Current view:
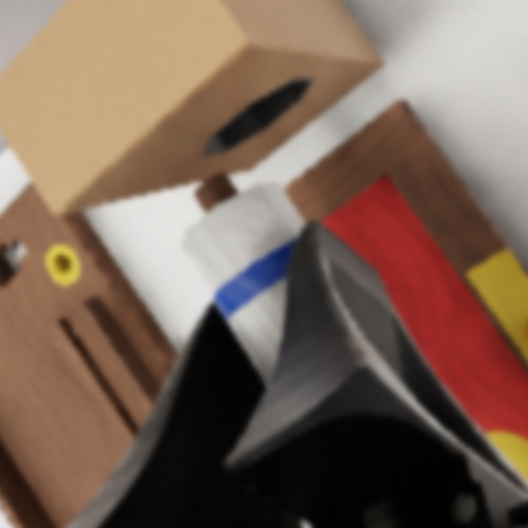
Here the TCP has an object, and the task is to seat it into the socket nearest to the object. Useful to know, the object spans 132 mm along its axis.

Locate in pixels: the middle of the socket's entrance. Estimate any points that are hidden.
x=258, y=117

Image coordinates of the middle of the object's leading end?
x=209, y=183

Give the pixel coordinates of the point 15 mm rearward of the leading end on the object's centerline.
x=245, y=239

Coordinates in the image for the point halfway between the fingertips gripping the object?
x=286, y=290

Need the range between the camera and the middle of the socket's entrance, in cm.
16.5 cm

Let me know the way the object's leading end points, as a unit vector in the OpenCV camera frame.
[-0.53, -0.83, 0.18]

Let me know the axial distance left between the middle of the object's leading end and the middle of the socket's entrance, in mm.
6.3

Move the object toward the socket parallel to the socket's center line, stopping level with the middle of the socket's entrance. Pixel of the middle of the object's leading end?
x=194, y=160

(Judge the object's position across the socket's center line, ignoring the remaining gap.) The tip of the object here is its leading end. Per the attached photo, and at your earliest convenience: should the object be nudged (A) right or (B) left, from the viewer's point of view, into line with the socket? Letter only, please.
A

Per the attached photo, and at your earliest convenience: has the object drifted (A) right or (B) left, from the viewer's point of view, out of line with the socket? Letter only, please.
B
